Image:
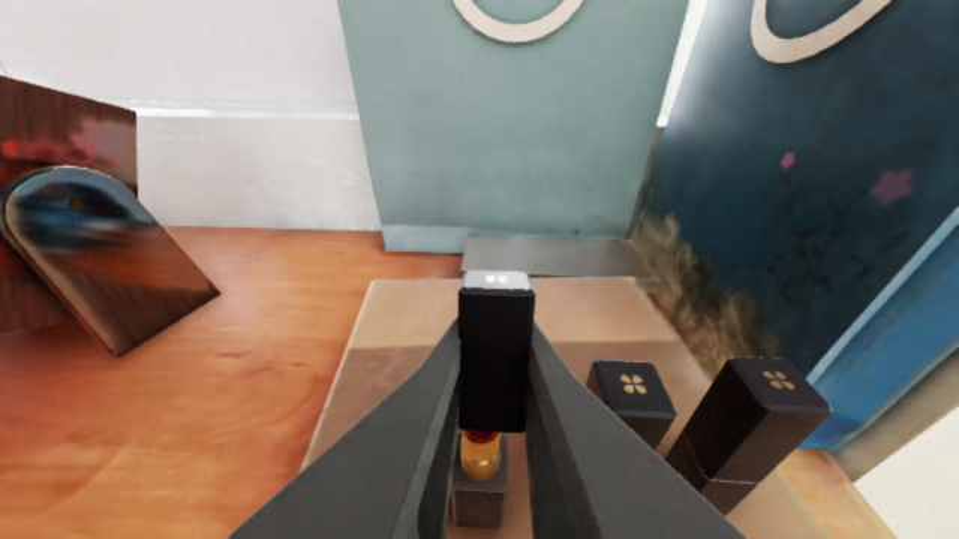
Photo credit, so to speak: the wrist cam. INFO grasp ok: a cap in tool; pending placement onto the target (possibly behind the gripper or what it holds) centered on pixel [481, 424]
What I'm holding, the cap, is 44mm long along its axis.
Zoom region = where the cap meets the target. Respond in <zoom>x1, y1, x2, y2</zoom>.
<zoom>380, 240, 600, 460</zoom>
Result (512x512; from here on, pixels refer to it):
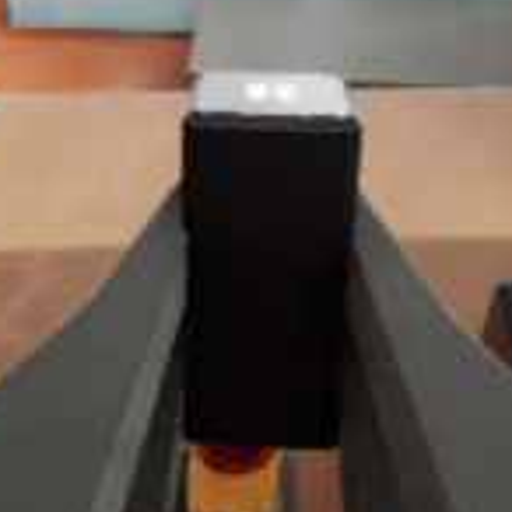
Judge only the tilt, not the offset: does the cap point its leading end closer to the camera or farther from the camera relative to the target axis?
closer
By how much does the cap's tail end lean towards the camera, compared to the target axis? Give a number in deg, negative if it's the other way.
-19
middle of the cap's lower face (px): (260, 393)
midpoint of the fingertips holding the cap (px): (265, 216)
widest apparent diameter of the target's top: 91 px
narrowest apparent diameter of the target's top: 84 px
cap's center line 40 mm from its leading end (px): (270, 121)
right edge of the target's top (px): (281, 433)
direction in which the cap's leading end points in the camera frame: [-0.02, 0.97, 0.26]
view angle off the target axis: 31°
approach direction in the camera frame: [-0.01, 0.83, 0.56]
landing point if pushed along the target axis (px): (257, 431)
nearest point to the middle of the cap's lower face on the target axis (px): (237, 392)
